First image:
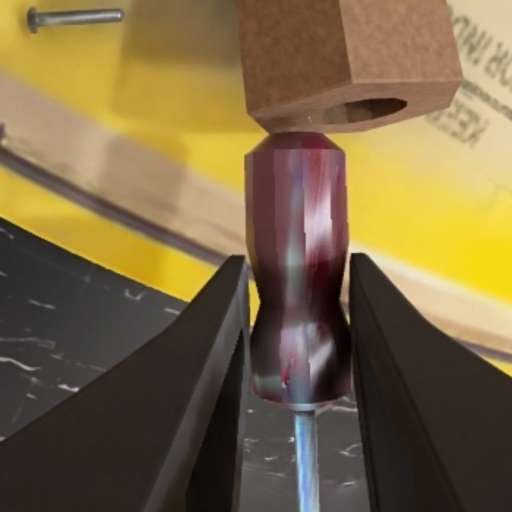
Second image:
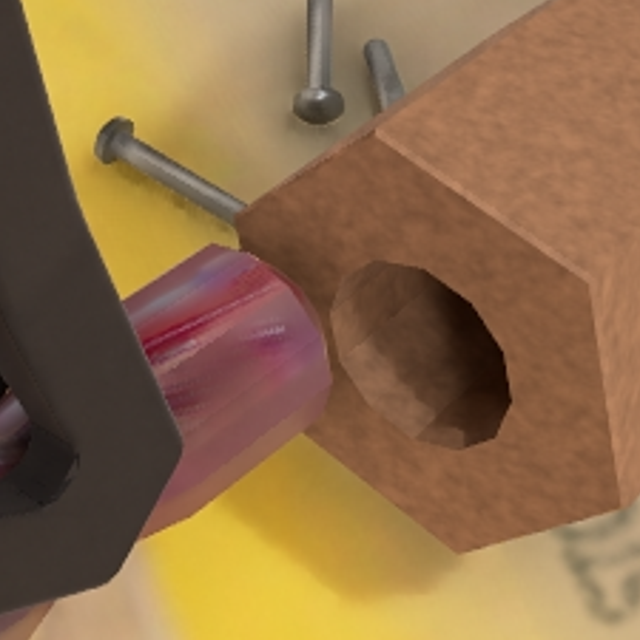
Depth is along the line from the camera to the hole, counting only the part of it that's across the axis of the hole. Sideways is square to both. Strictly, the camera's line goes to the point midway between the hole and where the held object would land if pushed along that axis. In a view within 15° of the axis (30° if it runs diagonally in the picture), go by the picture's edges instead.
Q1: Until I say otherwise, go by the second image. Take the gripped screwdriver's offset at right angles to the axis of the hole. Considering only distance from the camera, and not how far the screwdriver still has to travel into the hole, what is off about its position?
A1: It is too far from the camera

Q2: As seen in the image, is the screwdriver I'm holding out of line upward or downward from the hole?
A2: upward

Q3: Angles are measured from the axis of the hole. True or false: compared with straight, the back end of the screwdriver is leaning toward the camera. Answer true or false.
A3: false

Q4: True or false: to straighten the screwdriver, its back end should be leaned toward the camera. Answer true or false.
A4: true
